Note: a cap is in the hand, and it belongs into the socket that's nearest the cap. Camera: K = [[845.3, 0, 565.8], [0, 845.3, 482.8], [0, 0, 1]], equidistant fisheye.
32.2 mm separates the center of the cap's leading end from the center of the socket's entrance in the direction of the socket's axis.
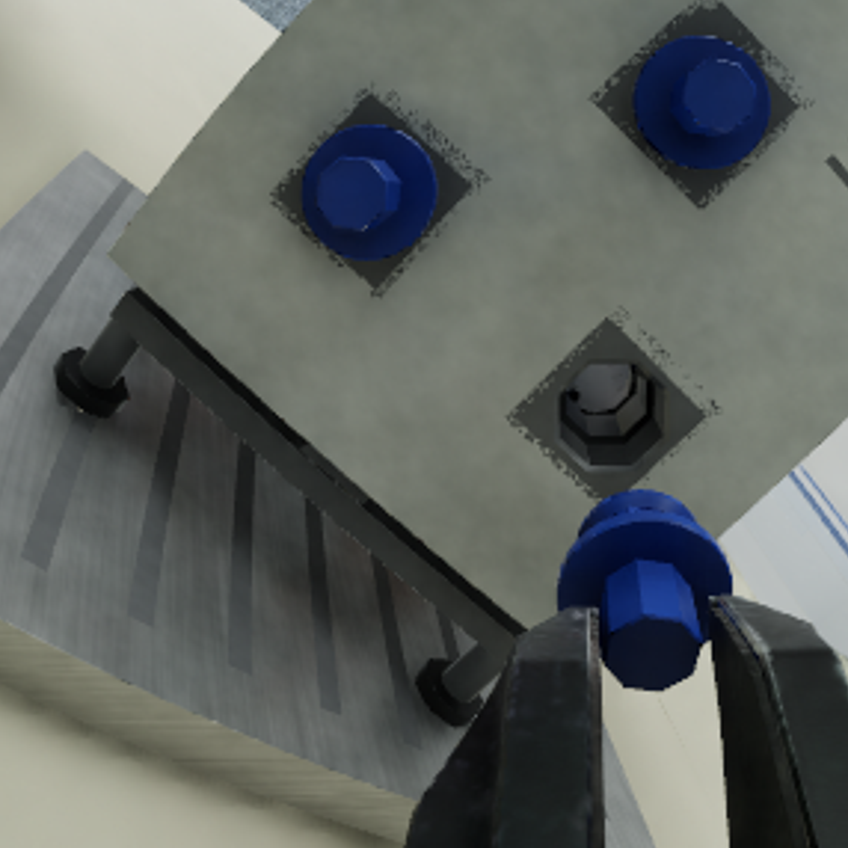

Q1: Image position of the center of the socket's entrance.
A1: (611, 417)

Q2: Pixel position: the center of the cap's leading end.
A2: (638, 539)

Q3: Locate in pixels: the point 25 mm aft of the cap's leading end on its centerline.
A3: (650, 640)

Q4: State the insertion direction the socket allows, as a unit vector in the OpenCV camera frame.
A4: [-0.03, -0.34, 0.94]

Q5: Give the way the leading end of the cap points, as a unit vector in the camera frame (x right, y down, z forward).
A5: [0.01, -0.43, 0.90]

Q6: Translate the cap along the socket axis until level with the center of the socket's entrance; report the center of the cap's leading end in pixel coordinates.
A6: (618, 467)

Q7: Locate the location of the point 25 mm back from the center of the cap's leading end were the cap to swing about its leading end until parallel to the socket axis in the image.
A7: (661, 624)

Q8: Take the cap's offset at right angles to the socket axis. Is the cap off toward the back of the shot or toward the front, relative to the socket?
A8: Toward the back

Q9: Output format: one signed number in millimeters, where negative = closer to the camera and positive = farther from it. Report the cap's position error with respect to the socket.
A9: 9

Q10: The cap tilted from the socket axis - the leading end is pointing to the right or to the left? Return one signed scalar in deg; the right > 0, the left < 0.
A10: 4.0

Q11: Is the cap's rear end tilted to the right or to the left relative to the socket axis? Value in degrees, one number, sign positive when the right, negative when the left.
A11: -4.0

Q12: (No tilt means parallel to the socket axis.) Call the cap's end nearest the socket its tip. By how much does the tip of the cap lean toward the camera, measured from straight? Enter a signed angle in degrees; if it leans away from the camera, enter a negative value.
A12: 4.3°

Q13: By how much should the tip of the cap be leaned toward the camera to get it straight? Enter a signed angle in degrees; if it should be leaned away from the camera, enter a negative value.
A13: -4.3°
